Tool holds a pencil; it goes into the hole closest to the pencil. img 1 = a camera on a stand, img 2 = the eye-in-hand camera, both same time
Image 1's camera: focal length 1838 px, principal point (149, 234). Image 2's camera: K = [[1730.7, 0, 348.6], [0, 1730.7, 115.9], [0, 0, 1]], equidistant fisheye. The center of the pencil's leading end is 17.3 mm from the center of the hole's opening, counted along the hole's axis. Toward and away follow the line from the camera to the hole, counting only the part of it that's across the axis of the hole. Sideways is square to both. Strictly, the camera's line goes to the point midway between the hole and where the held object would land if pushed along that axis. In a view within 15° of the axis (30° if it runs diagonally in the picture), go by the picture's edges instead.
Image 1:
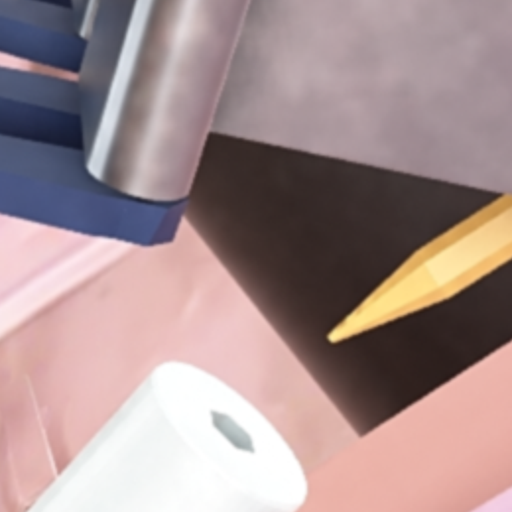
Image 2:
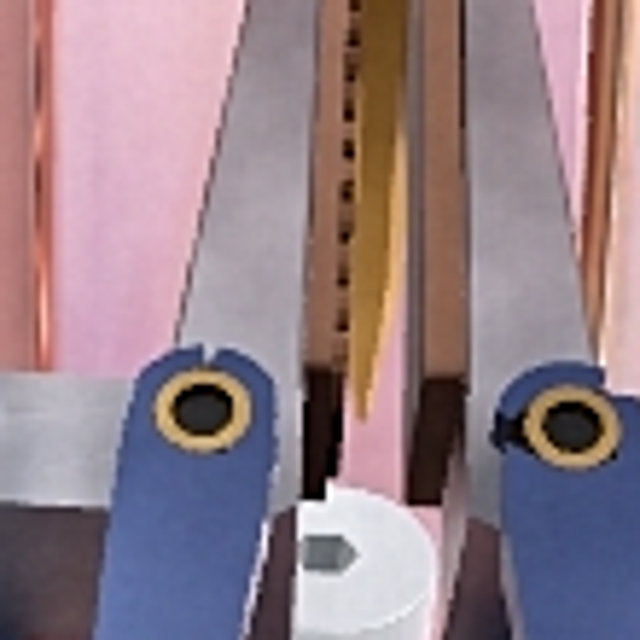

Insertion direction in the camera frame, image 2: [-0.06, 0.90, 0.43]
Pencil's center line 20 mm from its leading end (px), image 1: (478, 245)

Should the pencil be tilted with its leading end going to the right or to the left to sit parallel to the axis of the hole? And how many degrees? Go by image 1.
Right, 14°
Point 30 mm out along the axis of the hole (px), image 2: (339, 309)
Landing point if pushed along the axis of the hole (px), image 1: (233, 443)
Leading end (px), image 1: (330, 339)
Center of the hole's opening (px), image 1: (232, 431)
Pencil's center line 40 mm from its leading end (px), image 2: (382, 13)
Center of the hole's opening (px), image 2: (324, 553)

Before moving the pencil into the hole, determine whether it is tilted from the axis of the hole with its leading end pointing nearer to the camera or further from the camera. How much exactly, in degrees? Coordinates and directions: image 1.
Nearer, 7°

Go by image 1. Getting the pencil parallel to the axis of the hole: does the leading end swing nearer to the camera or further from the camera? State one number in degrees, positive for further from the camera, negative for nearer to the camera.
+7
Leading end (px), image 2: (361, 420)
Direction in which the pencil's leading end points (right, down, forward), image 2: [-0.05, 0.99, 0.16]

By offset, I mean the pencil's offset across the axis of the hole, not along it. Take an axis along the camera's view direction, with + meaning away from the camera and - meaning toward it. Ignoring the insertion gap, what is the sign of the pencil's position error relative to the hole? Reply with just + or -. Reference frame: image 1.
-
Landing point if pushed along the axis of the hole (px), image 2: (351, 555)
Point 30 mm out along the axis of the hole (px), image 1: (400, 250)
